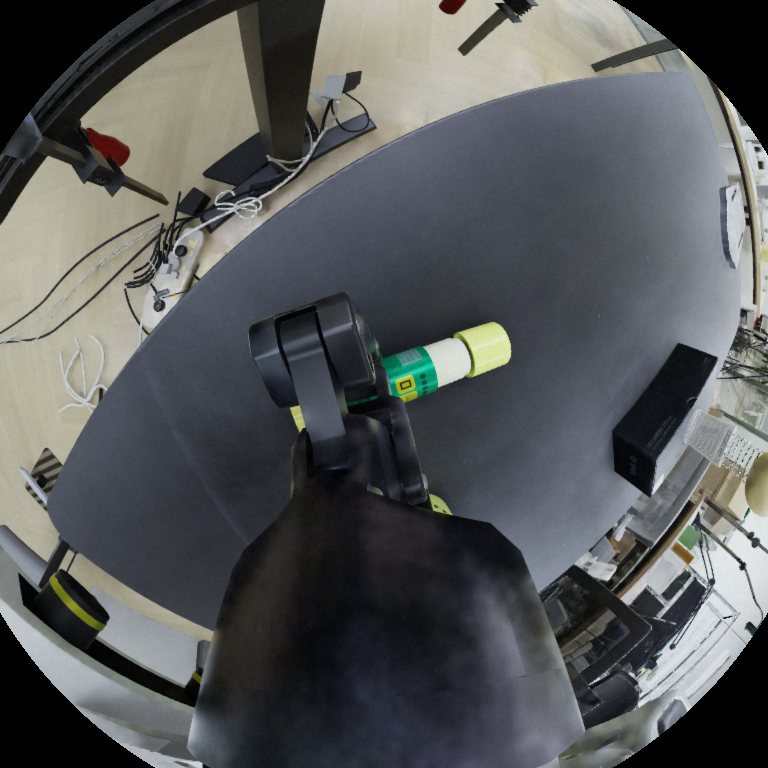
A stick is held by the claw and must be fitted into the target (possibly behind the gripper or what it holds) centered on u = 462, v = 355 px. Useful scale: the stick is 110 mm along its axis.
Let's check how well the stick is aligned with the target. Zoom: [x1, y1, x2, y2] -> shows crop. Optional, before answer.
[350, 290, 480, 420]
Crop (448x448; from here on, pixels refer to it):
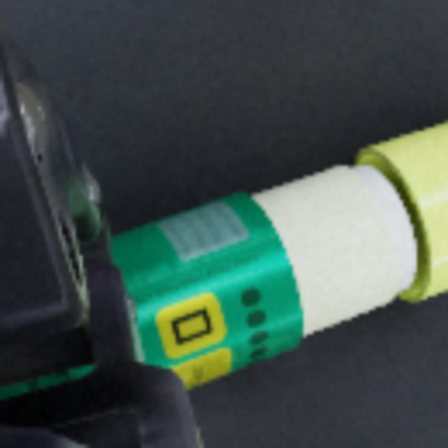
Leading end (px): (383, 227)
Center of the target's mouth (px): (388, 225)
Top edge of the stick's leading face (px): (360, 165)
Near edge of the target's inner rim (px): (418, 215)
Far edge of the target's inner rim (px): (362, 234)
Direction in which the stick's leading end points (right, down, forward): [0.93, -0.34, 0.16]
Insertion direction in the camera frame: [0.93, -0.33, 0.15]
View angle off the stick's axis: 65°
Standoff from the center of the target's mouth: 1.8 mm
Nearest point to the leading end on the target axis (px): (380, 228)
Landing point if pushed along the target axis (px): (391, 224)
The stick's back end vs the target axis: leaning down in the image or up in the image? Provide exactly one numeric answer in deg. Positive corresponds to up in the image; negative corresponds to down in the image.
-1
